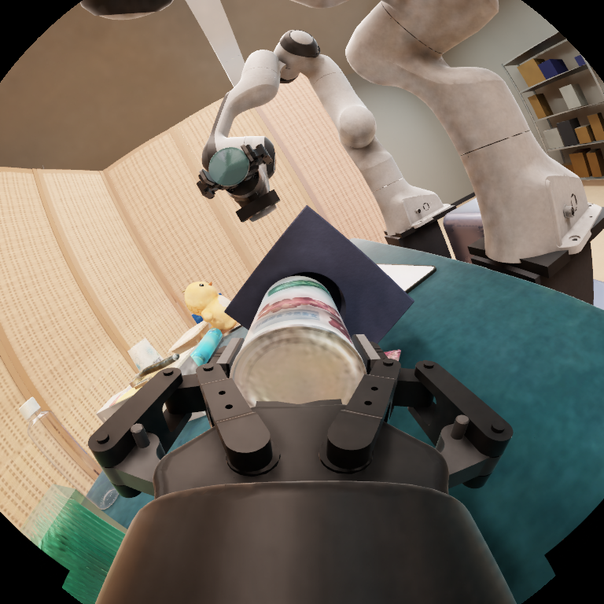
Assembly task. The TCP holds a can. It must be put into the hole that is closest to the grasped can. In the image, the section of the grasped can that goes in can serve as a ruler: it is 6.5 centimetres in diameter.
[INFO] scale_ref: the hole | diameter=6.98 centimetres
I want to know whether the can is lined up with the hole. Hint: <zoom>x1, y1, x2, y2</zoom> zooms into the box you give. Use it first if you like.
<zoom>180, 230, 400, 450</zoom>
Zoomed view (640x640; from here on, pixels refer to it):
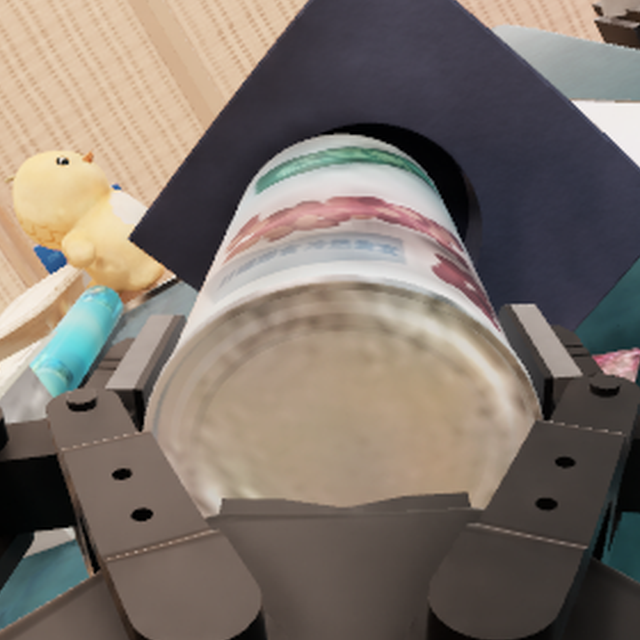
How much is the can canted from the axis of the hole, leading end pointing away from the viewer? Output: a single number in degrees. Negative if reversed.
-1
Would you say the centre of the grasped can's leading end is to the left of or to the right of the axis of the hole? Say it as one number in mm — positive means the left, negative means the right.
8.2
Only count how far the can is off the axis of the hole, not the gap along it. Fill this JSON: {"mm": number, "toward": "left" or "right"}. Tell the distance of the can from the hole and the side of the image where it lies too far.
{"mm": 8.2, "toward": "left"}
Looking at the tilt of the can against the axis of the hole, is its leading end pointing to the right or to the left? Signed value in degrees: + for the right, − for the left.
1
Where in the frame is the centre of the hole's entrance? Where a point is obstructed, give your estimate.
(369, 237)
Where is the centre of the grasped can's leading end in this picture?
(341, 240)
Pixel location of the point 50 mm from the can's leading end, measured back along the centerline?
(343, 307)
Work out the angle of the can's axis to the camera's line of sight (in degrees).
19 degrees
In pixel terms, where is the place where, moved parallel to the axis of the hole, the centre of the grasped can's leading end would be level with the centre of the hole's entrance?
(341, 239)
